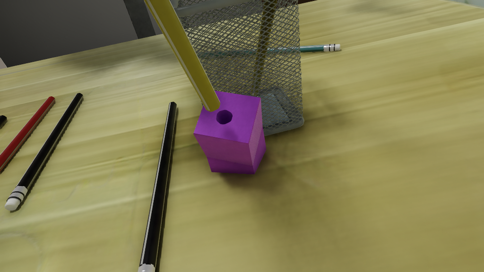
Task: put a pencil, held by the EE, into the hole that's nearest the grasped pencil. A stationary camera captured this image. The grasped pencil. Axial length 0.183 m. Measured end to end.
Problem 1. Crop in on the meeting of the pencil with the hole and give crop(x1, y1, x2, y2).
crop(170, 60, 280, 170)
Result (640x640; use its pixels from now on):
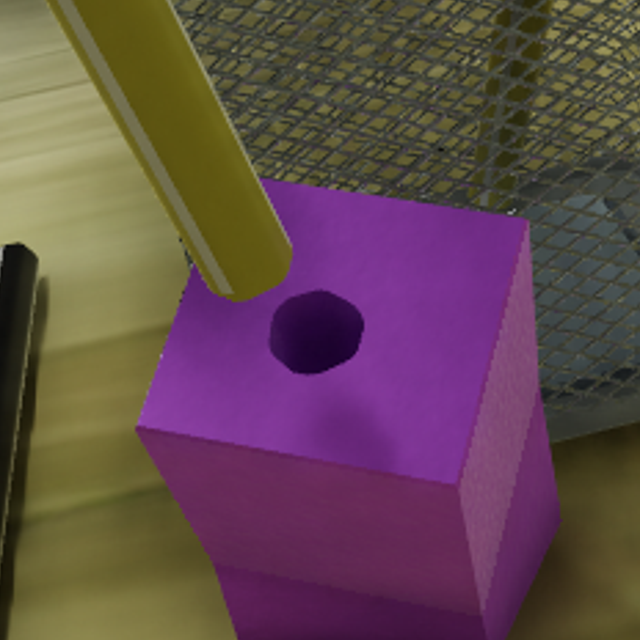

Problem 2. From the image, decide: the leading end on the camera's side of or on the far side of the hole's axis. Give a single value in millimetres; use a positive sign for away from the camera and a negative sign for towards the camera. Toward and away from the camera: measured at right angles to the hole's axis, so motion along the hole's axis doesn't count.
-1

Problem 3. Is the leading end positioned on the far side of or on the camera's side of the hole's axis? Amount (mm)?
1 mm to the camera's side

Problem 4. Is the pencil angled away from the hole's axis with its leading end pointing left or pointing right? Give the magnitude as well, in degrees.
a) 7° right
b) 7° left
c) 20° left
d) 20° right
a

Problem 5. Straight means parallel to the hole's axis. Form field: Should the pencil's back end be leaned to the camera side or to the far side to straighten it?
The back end should be leaned 16° to the camera side.

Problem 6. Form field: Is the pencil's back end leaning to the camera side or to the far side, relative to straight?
The back end leans 16° to the far side.

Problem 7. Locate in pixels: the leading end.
(250,267)

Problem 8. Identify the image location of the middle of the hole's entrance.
(315,331)

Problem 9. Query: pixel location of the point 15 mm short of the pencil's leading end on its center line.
(178,132)

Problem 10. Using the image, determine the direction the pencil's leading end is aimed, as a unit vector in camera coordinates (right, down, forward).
[0.28, 0.60, 0.75]

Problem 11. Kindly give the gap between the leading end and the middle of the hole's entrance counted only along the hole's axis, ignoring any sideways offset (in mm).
14

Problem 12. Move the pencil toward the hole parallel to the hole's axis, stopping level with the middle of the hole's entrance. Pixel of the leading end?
(280,349)
